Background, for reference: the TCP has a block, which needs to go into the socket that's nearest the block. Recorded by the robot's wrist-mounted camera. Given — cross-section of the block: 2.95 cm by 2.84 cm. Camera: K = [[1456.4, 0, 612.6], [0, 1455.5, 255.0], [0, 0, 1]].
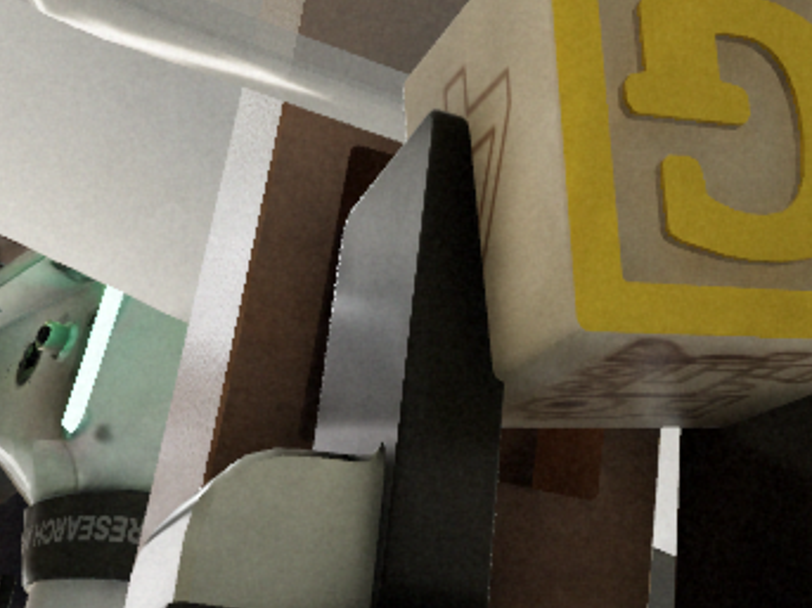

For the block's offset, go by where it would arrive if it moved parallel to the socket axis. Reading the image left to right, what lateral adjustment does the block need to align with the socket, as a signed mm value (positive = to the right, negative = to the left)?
-1.3 mm

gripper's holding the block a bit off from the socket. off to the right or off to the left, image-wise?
to the right

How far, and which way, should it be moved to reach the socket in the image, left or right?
1.3 mm left

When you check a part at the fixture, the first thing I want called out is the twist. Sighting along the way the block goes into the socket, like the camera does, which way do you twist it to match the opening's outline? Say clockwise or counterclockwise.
clockwise

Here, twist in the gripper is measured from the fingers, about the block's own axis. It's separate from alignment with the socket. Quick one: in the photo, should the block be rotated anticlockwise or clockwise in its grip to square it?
It should be rotated clockwise in its grip.

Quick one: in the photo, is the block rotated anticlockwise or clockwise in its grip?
It's rotated anticlockwise in its grip.

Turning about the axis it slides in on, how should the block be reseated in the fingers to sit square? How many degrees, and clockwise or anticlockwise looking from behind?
10.8 degrees clockwise

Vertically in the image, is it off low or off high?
Low

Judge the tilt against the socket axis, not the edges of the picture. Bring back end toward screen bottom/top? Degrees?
Toward screen top, 4.0°
